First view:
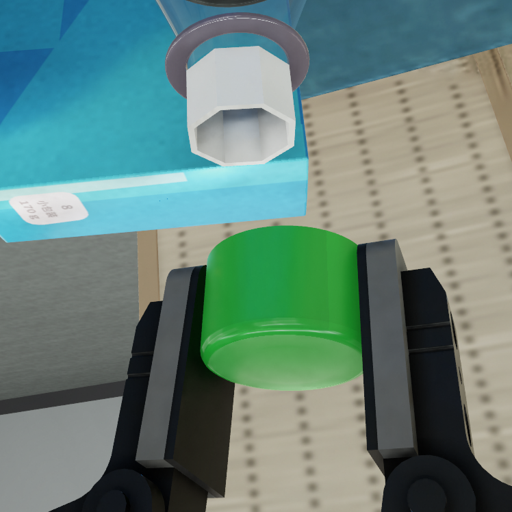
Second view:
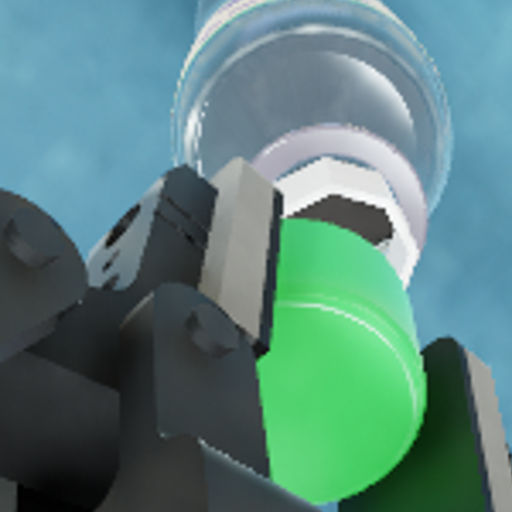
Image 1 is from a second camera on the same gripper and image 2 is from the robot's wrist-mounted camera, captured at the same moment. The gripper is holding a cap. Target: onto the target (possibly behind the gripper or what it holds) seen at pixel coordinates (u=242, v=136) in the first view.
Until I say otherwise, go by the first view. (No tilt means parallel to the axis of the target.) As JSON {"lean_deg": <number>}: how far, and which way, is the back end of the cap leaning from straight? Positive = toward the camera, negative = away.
{"lean_deg": 4}
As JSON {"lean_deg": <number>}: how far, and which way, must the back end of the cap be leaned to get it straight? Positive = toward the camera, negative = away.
{"lean_deg": -4}
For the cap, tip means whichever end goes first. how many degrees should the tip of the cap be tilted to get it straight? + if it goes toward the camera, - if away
+4°
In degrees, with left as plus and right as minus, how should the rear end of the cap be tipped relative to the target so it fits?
-5°
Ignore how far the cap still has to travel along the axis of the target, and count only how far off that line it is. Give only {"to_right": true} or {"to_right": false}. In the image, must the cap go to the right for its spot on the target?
{"to_right": false}
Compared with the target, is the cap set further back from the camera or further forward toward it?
Further forward
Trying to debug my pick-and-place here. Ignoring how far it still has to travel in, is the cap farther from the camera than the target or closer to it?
Closer
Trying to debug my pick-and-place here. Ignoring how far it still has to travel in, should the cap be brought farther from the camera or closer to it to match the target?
Farther
